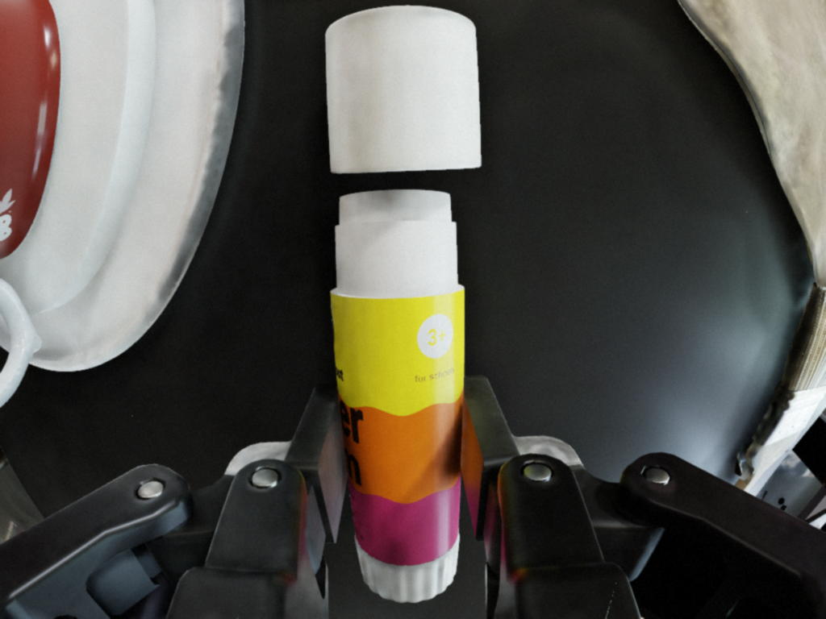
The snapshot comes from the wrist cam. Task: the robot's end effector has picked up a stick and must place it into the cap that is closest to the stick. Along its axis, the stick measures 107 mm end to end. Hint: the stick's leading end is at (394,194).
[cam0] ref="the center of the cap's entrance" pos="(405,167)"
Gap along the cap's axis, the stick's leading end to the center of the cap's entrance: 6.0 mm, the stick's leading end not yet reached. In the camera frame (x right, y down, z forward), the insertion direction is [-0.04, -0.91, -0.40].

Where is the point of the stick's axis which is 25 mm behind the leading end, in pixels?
(398,308)

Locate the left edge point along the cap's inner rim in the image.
(337,171)

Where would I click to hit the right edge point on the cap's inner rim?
(474,166)

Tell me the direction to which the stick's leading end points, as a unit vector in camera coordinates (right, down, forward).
[-0.02, -0.98, -0.19]

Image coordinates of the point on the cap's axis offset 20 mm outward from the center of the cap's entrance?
(409,260)

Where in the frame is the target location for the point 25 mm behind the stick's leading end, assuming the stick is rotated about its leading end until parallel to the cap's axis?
(400,300)

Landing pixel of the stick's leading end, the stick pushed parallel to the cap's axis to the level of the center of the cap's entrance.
(393,167)

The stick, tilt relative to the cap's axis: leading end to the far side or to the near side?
far side

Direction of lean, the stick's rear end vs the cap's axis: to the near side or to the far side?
near side

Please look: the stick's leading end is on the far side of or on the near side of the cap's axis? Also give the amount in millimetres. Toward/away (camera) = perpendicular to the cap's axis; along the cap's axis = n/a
Can't tell exactly from this view: somewhere between 3.0 mm to the near side and 17.0 mm to the far side. I'd look again from closer, or from another side.

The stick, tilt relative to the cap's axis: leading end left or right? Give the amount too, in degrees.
right, 1 deg
